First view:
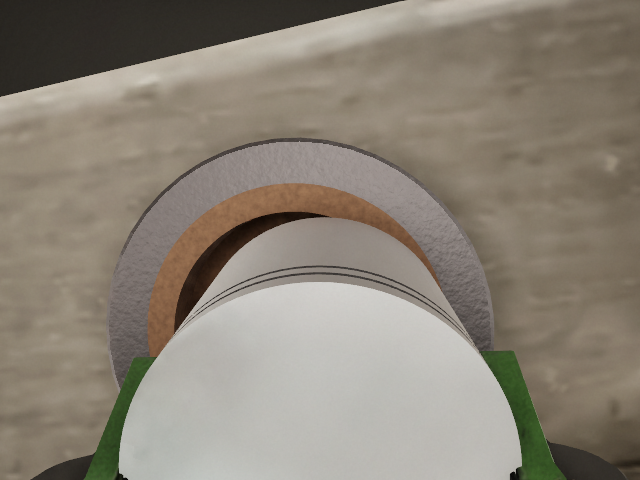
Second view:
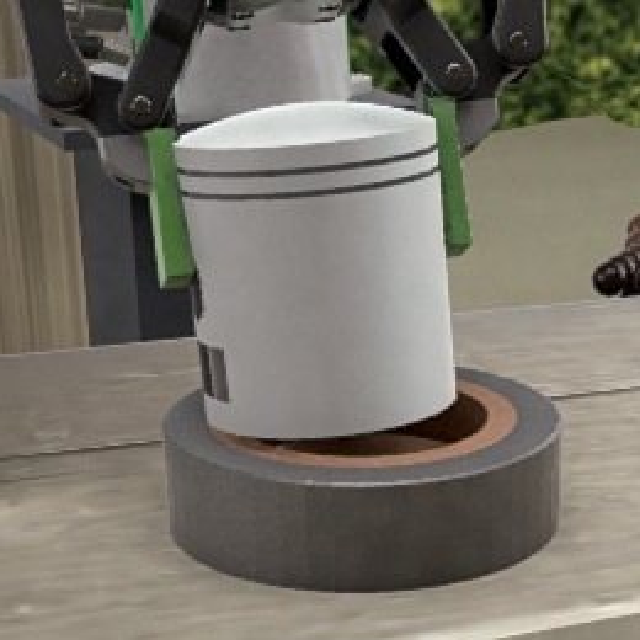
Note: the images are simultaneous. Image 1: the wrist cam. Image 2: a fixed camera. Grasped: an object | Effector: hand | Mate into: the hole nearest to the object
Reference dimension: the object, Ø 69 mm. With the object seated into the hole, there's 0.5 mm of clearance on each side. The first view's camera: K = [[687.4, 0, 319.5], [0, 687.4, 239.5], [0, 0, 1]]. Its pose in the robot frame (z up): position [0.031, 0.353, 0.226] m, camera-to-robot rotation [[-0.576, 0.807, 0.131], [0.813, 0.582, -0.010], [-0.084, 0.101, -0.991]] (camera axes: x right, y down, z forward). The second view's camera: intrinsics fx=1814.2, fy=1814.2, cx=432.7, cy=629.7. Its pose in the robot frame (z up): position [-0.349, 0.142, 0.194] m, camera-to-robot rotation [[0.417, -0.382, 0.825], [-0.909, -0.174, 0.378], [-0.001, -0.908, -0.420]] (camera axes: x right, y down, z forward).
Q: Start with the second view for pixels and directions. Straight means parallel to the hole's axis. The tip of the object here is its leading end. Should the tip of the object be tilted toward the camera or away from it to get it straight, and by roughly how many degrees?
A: Away from the camera, 4°
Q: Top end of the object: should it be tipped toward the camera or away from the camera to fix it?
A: toward
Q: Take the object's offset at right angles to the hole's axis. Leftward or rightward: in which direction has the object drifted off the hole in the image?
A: Leftward
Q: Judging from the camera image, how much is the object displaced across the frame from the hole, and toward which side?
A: 8.6 mm toward the left
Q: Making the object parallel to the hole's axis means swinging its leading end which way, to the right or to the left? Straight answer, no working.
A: left
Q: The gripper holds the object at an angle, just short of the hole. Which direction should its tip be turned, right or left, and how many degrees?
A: Left, 4 degrees
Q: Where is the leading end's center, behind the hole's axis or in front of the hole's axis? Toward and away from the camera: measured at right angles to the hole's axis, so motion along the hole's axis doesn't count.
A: in front
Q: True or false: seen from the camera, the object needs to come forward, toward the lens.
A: False
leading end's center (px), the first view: (324, 340)
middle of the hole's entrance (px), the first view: (295, 335)
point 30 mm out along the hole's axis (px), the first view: (280, 365)
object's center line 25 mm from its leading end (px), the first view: (323, 373)
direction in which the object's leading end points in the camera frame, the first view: [0.02, -0.18, 0.98]
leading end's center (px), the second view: (331, 404)
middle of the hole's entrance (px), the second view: (362, 415)
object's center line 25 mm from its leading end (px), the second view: (322, 314)
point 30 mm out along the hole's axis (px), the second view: (360, 309)
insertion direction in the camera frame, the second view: [0.00, 0.91, 0.42]
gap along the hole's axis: 3.5 mm
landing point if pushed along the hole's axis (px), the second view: (331, 416)
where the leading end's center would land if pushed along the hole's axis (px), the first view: (325, 337)
